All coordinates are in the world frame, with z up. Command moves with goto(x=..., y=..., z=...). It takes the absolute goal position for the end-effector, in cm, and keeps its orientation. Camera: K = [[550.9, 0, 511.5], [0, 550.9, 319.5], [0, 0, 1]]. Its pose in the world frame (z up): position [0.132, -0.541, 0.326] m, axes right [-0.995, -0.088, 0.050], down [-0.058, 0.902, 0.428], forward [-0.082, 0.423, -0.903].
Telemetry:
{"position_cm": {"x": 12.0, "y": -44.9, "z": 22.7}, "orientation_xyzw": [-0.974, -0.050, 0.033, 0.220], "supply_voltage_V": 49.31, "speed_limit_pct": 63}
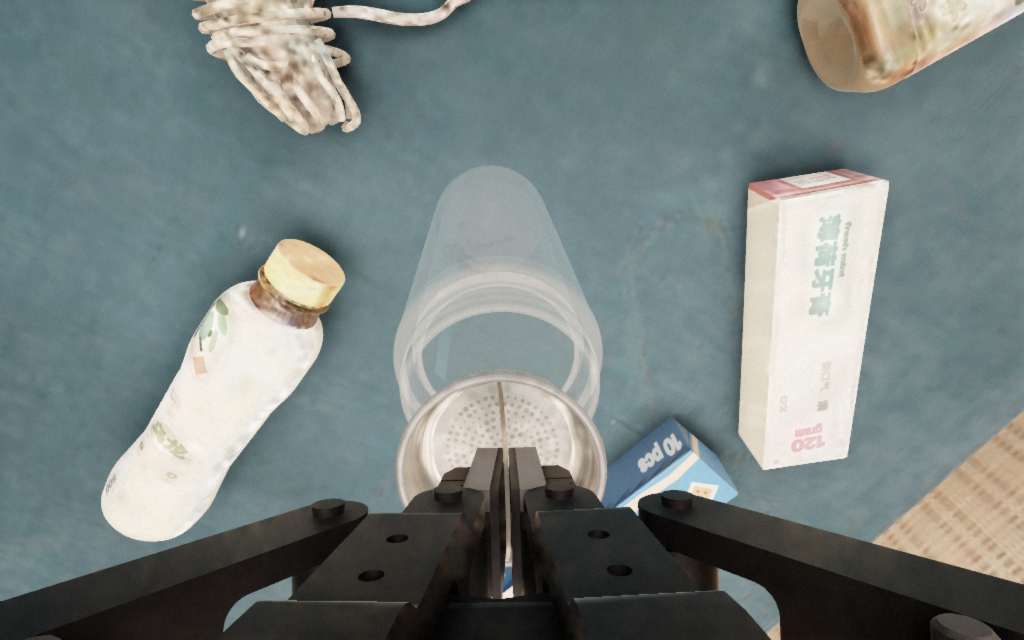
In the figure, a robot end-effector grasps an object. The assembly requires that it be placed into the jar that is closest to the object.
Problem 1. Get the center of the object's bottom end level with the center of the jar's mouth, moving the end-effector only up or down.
goto(x=12.0, y=-44.9, z=21.2)
